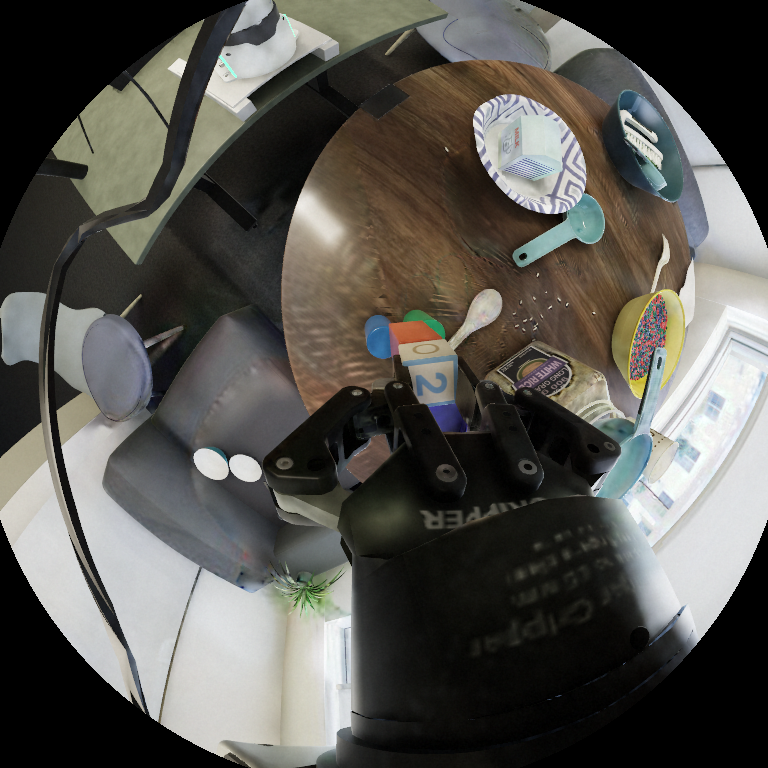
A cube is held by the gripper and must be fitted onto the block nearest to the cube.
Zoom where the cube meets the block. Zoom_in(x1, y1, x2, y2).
zoom_in(370, 310, 470, 410)
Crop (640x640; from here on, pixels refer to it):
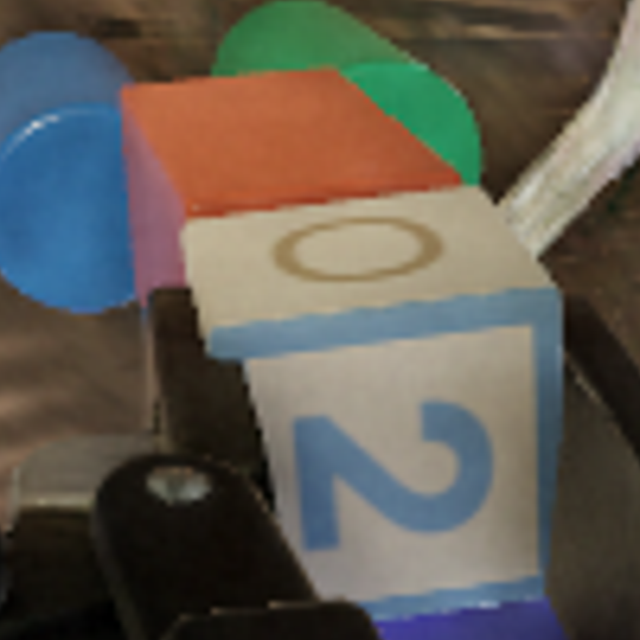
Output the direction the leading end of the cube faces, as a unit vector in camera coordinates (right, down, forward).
[-0.02, -0.43, 0.90]
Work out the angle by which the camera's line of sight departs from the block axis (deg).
23°
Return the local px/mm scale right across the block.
9.3
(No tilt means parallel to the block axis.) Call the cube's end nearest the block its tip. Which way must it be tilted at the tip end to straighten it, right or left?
left
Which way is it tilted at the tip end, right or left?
right
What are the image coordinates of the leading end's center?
[345, 341]
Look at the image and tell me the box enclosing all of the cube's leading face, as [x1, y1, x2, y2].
[179, 181, 496, 494]
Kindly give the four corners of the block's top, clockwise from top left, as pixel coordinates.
[183, 198], [467, 171], [470, 436], [202, 468]
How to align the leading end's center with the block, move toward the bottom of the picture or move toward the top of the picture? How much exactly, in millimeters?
Up, 0.3 mm
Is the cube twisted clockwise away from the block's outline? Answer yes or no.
No
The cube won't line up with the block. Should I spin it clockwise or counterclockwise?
Spin it 3° clockwise.
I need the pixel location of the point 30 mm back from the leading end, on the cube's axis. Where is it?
[397, 469]
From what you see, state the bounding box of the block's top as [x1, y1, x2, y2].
[183, 171, 470, 468]
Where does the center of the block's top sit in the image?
[333, 322]
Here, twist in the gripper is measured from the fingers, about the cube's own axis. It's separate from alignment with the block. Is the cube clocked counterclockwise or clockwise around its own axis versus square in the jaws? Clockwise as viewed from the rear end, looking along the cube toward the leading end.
Counterclockwise
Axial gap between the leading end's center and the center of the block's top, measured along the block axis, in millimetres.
5.4 mm
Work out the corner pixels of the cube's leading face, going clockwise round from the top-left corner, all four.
[179, 218], [483, 181], [496, 456], [212, 494]
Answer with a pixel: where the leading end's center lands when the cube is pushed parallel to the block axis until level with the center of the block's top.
[333, 324]
